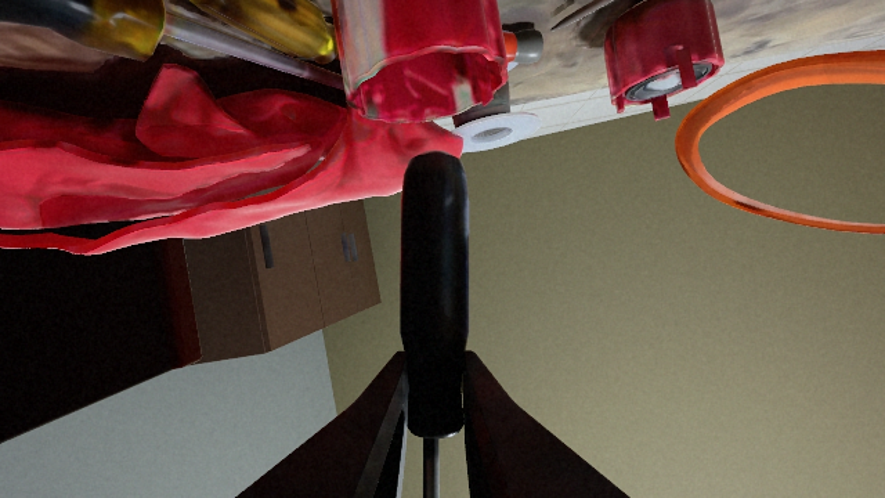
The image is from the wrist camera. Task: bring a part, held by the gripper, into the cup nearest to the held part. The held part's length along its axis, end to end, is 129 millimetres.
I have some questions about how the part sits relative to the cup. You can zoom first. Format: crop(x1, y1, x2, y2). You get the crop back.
crop(250, 0, 690, 440)
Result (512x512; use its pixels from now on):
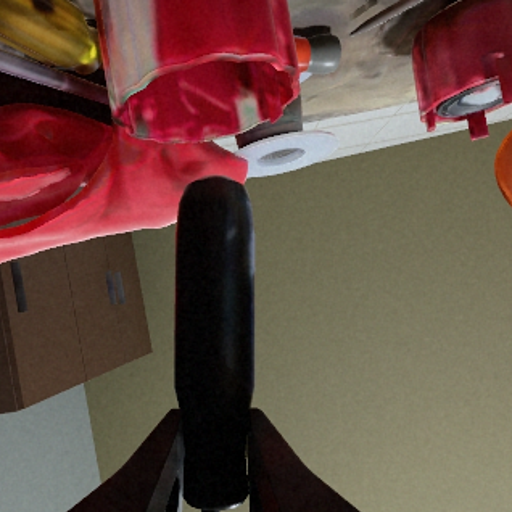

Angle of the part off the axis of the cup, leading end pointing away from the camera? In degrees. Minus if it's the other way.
6

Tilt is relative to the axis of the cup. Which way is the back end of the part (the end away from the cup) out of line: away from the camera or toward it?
Toward it

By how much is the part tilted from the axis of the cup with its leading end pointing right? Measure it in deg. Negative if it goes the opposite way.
10

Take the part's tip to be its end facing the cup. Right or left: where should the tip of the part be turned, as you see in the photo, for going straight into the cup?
left
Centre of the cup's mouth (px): (208, 107)
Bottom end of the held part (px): (215, 181)
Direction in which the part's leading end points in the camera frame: [0.00, -0.99, 0.12]
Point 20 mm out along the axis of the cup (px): (222, 180)
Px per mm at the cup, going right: 3.7

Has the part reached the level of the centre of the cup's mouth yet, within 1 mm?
No
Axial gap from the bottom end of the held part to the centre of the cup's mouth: 20 mm
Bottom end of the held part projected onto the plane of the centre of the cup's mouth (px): (201, 108)
